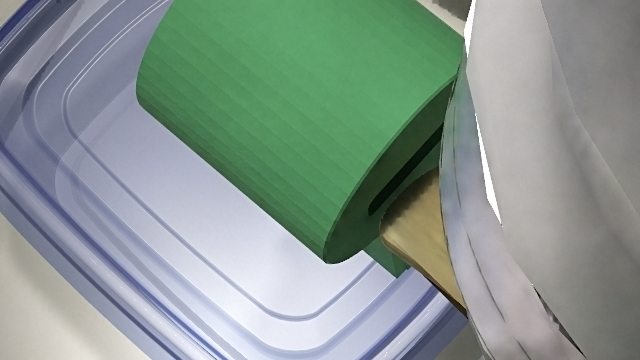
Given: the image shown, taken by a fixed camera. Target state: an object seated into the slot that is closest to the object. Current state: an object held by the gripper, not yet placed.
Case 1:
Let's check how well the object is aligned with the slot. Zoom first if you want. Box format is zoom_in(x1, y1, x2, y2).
zoom_in(290, 40, 520, 270)
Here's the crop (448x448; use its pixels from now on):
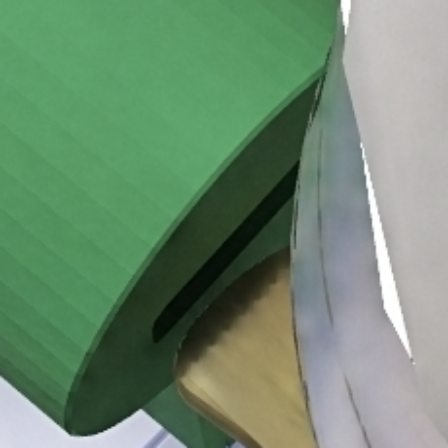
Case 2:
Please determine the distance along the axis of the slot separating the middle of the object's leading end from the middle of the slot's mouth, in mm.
2 mm
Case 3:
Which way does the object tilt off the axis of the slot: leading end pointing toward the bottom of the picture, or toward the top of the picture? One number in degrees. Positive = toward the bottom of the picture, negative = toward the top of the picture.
-5
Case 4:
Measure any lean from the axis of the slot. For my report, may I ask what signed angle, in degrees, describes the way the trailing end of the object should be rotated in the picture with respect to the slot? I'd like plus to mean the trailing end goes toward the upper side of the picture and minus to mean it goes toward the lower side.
+5°
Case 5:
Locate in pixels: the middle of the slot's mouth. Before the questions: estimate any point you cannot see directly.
[237, 242]
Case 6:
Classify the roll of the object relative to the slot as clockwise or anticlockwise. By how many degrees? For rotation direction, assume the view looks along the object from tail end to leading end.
0 degrees
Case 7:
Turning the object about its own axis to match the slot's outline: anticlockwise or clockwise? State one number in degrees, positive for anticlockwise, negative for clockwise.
0
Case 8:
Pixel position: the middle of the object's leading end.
[231, 288]
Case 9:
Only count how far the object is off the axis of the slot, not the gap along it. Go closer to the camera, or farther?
Closer.
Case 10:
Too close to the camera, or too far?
Too far.
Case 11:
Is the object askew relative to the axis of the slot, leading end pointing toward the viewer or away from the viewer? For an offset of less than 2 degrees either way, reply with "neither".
Away
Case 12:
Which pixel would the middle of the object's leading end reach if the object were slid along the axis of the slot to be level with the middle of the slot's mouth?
[217, 277]
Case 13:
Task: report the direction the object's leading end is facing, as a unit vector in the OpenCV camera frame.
[-0.64, -0.66, 0.38]
